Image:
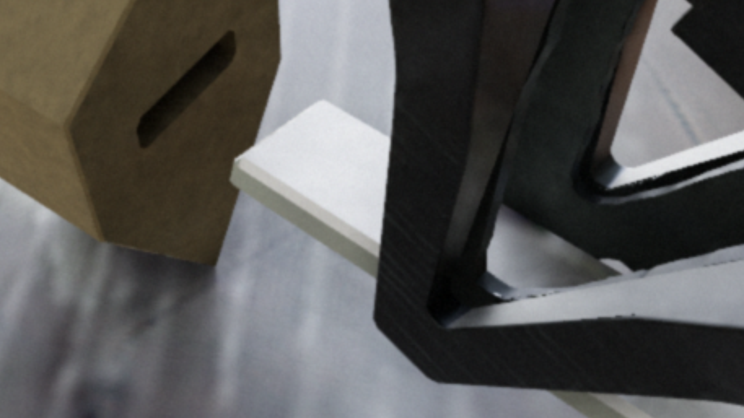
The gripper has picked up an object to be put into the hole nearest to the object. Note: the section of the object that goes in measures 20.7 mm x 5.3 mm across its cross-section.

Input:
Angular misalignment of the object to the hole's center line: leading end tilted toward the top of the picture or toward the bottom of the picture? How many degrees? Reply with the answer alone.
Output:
up, 5 degrees
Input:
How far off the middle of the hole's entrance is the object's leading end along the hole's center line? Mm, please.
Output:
15 mm
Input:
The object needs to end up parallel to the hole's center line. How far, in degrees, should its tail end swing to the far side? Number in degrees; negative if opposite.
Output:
0
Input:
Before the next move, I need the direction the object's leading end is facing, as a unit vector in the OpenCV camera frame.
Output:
[-0.72, -0.58, 0.38]
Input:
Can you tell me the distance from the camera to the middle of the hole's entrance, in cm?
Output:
14.5 cm
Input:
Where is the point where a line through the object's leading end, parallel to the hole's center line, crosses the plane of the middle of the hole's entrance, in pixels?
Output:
(185, 89)
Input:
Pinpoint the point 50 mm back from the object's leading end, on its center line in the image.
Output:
(603, 355)
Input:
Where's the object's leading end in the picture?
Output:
(272, 135)
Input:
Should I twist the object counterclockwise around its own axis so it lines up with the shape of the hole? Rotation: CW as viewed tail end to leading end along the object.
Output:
yes
